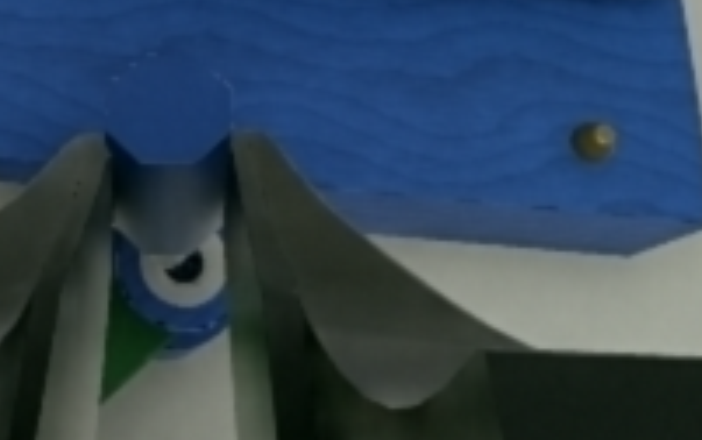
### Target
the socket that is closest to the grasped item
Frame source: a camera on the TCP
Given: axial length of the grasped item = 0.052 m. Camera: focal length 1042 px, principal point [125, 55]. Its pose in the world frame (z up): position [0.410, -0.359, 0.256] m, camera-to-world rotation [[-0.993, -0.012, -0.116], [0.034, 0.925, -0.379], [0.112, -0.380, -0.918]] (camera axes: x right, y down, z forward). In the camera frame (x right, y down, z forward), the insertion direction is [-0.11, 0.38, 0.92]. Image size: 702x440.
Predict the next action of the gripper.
Tilt the grasped item's back end 8.3° right and 10.0° down in the image, pivoting on its bottom. Move the grasped item 5 mm right and 2 mm up in the image. Then guide it straight in.
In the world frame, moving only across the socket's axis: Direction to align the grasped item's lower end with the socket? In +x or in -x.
-x
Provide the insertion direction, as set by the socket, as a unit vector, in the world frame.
[0.00, 0.00, -1.00]
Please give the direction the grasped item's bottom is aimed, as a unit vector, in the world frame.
[-0.14, 0.18, -0.97]
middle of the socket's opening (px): [184, 261]
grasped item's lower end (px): [168, 261]
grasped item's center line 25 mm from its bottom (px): [168, 199]
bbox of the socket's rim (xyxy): [160, 237, 207, 285]
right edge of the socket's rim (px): [207, 261]
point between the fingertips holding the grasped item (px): [168, 106]
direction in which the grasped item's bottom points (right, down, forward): [0.03, 0.54, 0.84]
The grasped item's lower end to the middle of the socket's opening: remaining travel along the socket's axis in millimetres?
Unclear from nearly end-on: probably 2 to 22 mm. A look from the side would help.
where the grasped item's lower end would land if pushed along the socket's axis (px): [158, 274]
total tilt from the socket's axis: 13.0°
